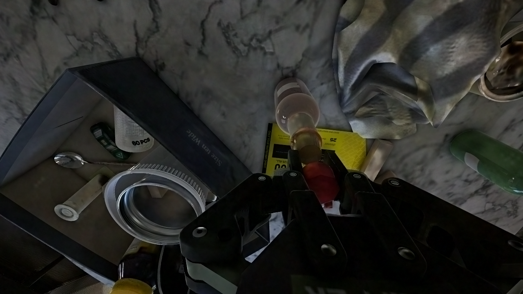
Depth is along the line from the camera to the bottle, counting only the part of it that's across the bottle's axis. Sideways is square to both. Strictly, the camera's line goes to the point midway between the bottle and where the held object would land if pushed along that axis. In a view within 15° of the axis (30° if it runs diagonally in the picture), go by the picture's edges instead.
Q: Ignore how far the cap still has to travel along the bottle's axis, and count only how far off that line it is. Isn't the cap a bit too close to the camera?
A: No
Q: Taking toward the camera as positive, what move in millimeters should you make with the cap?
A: 4.6 mm
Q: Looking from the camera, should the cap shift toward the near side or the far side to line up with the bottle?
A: Near side
